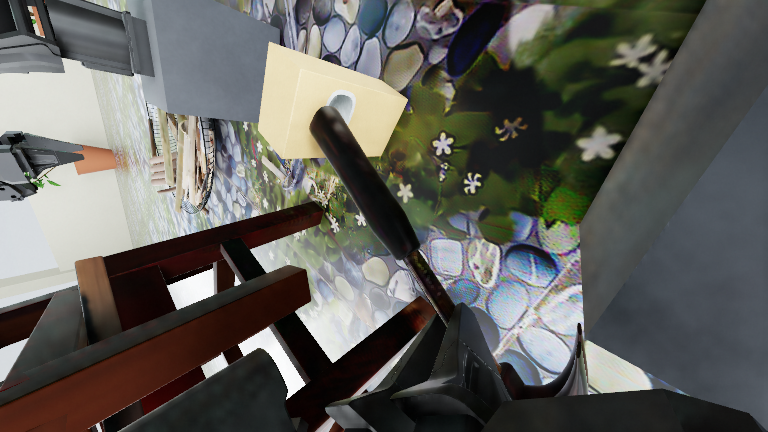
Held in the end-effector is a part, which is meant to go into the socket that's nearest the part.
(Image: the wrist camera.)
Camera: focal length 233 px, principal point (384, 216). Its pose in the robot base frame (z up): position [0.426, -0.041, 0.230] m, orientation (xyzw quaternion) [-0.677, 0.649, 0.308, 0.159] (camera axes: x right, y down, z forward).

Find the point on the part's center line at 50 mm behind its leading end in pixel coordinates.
(352, 166)
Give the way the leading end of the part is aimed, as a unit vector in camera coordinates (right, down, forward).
[-0.52, -0.81, 0.27]
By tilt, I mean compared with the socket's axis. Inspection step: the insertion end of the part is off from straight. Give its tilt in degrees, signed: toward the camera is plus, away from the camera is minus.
4°
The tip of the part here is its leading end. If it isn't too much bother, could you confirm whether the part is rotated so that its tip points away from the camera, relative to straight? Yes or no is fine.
No
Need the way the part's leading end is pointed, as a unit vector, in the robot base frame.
[0.75, 0.66, -0.03]
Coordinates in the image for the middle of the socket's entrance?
(338, 113)
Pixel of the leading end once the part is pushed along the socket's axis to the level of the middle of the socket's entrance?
(320, 117)
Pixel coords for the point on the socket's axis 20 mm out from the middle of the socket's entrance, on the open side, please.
(352, 126)
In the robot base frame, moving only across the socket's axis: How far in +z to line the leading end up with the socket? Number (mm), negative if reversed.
-17
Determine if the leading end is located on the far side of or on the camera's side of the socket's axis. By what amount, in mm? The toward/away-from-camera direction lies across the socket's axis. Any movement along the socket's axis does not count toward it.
Camera's side, 12 mm
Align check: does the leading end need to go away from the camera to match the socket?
Yes
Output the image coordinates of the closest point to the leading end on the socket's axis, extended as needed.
(340, 115)
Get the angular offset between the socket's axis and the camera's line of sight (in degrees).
45°
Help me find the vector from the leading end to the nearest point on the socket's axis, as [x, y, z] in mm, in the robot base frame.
[4.7, -3.6, -16.5]
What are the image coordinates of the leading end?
(322, 119)
